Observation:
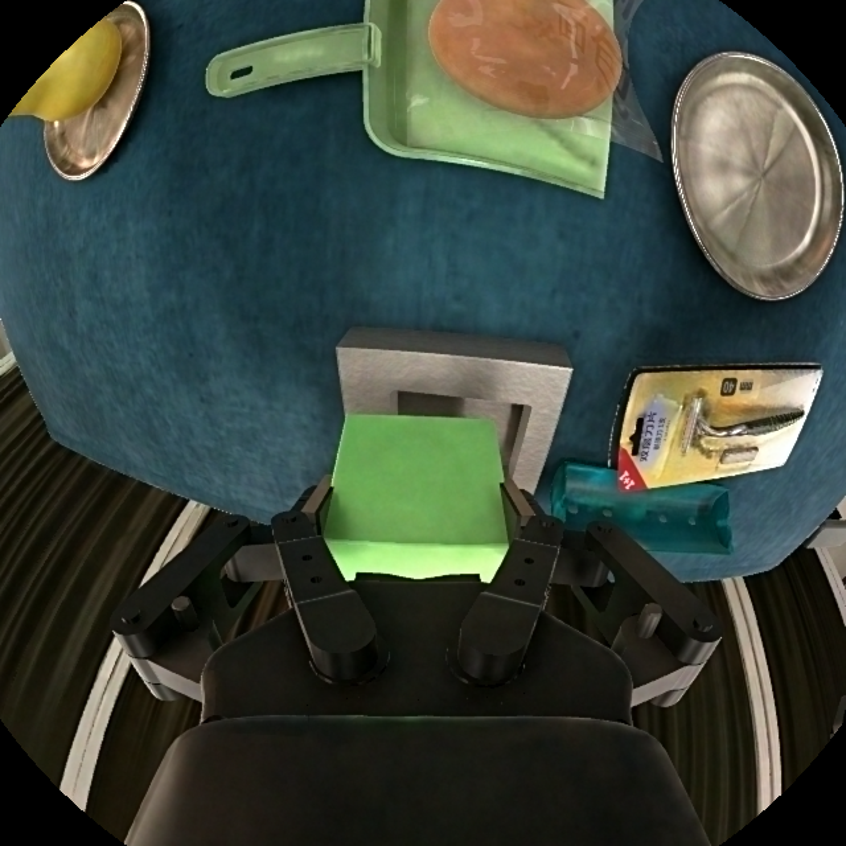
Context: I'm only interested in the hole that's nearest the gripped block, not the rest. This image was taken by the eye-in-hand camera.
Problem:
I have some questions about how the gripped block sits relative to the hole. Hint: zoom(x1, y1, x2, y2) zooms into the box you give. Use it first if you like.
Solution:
zoom(250, 260, 600, 610)
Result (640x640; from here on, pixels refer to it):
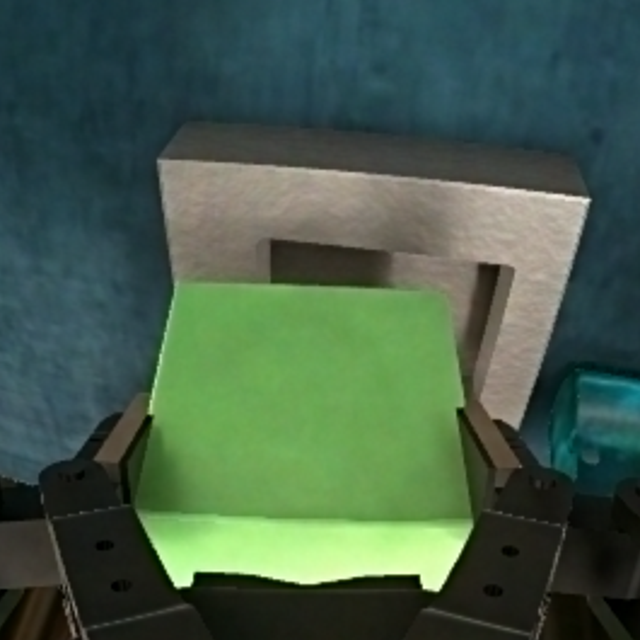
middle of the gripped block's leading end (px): (308, 358)
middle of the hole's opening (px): (376, 337)
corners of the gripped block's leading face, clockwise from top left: (173, 276), (447, 288), (416, 423), (199, 412)
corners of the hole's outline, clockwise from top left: (253, 236), (517, 263), (476, 417), (261, 394)
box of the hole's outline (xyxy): [253, 236, 517, 417]
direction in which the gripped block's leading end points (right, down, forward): [0.04, -0.70, 0.71]
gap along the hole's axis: 1.99 cm
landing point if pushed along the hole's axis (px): (317, 314)
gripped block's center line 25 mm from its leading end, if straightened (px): (294, 424)
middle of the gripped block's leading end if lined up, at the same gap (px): (371, 382)

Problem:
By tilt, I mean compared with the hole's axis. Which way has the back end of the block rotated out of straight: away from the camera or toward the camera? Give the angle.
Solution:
Away from the camera, 5.3°

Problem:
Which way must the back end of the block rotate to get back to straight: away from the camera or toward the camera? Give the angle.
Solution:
Toward the camera, 5.3°

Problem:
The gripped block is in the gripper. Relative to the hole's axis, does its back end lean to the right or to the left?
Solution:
right

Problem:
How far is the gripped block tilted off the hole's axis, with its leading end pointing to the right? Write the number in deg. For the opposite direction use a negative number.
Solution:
-5.9

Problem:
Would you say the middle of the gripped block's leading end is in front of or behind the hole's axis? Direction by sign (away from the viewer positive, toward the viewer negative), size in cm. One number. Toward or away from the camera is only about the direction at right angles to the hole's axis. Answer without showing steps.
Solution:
-0.56

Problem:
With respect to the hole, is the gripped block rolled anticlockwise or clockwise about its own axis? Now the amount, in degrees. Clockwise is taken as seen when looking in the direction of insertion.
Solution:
0.7° clockwise
